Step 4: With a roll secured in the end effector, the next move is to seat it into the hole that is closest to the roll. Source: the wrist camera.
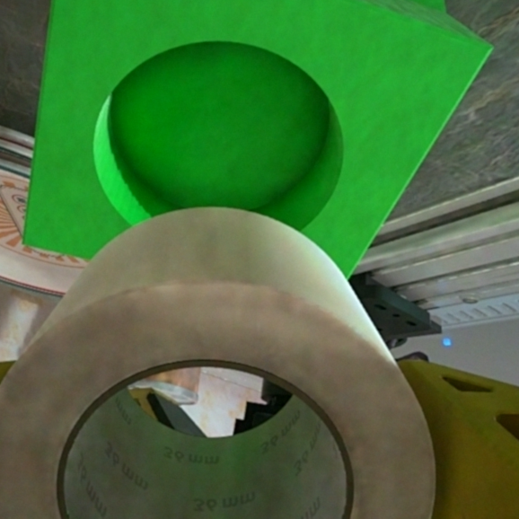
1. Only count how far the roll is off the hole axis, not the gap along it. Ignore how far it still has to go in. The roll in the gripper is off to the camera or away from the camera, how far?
Away from the camera, 21.0 mm.
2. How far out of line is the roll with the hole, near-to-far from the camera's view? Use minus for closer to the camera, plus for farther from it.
+21.0 mm
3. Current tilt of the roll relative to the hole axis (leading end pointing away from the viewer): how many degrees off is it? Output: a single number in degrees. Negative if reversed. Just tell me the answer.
21
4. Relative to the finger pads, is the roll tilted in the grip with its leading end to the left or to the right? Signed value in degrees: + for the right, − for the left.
0
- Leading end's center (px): (211, 354)
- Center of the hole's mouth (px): (218, 163)
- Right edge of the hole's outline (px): (341, 167)
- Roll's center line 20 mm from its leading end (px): (208, 417)
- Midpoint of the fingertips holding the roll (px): (210, 382)
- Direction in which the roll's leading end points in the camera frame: [0.00, -0.19, 0.98]
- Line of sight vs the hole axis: 31°
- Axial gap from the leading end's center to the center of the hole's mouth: 45.1 mm
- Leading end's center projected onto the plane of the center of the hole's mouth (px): (216, 224)
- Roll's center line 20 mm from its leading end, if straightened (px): (208, 447)
